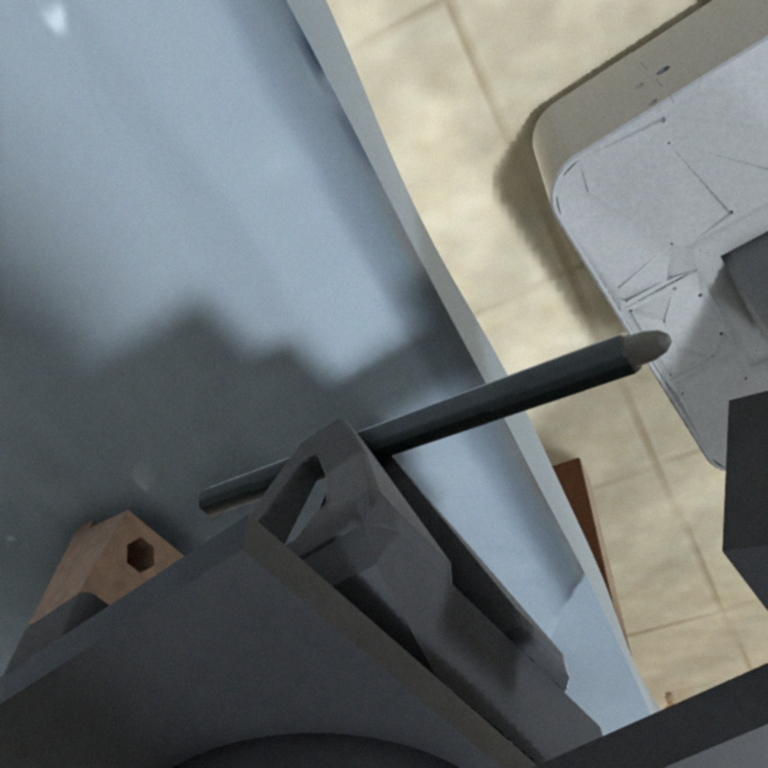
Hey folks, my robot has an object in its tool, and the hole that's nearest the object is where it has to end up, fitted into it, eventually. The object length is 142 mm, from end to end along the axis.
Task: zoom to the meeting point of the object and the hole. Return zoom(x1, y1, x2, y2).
zoom(100, 390, 310, 600)
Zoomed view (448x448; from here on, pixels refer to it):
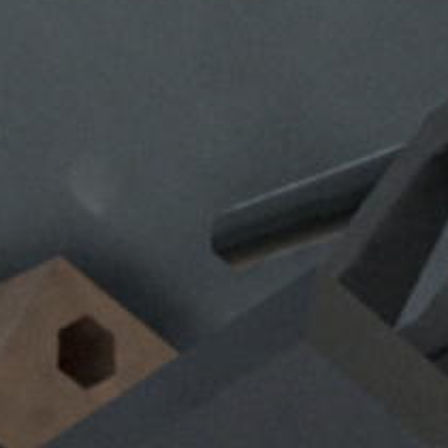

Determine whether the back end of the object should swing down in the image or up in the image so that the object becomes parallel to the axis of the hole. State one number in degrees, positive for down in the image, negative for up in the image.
-3

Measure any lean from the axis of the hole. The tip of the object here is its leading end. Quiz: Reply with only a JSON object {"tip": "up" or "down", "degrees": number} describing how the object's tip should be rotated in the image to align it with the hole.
{"tip": "down", "degrees": 3}

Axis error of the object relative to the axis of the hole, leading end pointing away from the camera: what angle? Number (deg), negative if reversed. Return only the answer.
4

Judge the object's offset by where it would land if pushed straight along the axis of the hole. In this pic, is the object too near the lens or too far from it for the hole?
Too far
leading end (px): [232, 239]
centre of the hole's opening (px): [87, 352]
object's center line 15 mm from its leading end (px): [300, 215]
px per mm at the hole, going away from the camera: 5.8
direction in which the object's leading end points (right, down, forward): [-0.74, 0.30, 0.61]
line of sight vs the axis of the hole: 37 degrees
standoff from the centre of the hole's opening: 33.7 mm
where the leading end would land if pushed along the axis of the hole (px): [87, 303]
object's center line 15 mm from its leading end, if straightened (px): [304, 207]
